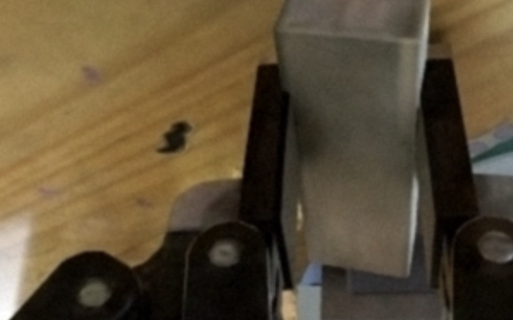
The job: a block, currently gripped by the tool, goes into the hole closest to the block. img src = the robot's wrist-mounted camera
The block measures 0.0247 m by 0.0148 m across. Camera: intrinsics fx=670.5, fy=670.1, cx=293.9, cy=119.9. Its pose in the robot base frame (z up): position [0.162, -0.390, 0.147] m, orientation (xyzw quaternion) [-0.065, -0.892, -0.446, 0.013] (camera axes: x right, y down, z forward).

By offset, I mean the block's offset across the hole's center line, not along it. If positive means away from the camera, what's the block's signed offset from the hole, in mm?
+2.9 mm
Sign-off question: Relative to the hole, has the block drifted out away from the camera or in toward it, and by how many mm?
Out away from the camera, 2.9 mm
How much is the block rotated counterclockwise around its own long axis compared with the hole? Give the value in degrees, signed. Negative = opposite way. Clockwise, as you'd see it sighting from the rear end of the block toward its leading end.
-11
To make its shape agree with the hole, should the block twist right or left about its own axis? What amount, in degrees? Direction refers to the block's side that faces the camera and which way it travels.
Right, 11 degrees
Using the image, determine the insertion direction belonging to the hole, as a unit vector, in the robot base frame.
[0.00, 1.00, 0.00]
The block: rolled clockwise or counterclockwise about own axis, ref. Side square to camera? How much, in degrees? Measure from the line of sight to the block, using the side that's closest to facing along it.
Clockwise, 12 degrees
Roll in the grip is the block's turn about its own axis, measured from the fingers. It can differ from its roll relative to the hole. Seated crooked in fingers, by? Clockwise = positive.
+11°
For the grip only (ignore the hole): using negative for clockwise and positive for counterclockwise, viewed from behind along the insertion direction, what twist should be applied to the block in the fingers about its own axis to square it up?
11°
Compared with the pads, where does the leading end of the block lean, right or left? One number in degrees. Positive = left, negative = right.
0
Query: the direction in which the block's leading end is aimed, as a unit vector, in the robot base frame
[0.01, 1.00, 0.10]
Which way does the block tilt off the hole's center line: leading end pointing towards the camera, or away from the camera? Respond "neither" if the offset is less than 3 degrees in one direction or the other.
Towards
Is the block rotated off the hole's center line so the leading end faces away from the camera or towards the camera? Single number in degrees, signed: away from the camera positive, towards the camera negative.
-6
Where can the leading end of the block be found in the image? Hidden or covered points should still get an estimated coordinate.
(362, 245)
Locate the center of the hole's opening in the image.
(397, 263)
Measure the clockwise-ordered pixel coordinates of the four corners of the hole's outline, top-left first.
(346, 235), (446, 234), (453, 293), (347, 293)
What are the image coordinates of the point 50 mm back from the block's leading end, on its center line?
(357, 109)
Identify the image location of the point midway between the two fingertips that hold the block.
(355, 97)
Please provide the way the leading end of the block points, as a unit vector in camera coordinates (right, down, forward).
[0.10, 0.67, 0.74]
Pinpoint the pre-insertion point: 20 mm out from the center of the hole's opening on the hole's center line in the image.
(399, 226)
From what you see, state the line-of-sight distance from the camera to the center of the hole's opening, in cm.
17.5 cm
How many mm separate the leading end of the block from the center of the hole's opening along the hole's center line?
4.1 mm
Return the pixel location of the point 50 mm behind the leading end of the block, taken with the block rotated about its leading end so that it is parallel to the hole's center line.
(356, 129)
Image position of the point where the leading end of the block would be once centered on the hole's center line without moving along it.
(398, 256)
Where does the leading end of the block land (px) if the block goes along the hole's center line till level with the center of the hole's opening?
(363, 252)
